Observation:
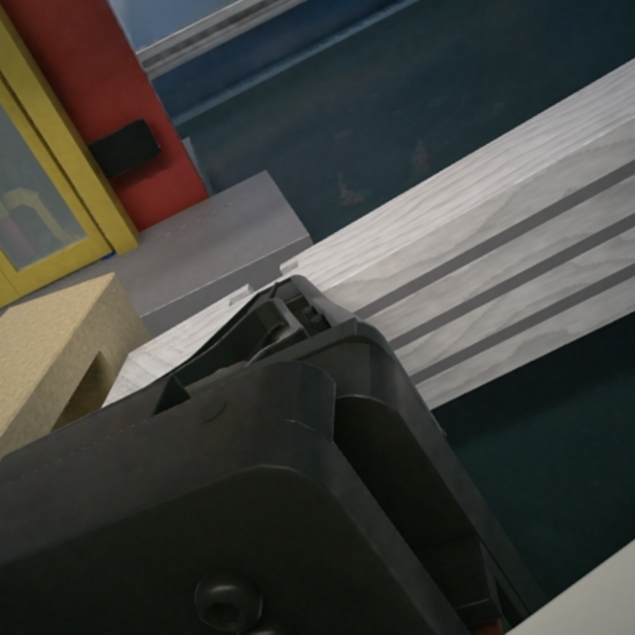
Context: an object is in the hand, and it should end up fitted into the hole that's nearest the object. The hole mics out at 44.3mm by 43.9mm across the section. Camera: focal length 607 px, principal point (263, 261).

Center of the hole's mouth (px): (110, 459)
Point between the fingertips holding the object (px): (329, 357)
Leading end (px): (154, 444)
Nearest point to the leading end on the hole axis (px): (137, 453)
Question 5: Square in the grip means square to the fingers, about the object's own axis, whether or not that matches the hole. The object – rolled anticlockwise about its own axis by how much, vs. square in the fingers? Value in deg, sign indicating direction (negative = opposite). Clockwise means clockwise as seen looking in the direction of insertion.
-1
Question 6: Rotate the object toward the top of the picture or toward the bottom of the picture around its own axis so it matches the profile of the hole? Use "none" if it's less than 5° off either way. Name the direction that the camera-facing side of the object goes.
none
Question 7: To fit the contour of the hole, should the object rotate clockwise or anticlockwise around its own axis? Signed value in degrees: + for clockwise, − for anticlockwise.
-4
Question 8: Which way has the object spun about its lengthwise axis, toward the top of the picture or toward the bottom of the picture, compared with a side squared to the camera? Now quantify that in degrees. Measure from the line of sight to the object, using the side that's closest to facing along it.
27° down
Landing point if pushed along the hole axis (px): (129, 450)
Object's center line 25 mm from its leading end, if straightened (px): (233, 424)
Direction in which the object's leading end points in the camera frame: [-0.84, 0.49, 0.23]
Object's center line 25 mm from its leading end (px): (226, 405)
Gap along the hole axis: 8.5 mm
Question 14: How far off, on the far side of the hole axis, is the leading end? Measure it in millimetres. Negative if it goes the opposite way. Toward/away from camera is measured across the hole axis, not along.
9.9
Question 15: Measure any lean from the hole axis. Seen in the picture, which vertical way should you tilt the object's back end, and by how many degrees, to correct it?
Down, 12°
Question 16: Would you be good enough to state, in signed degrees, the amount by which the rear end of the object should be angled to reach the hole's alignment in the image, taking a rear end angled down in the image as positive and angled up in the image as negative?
+12°
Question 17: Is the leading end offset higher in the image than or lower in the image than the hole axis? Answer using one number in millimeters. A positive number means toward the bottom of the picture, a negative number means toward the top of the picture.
-1.2
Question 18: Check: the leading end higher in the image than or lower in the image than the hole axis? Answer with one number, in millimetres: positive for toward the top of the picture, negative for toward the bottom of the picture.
1.2
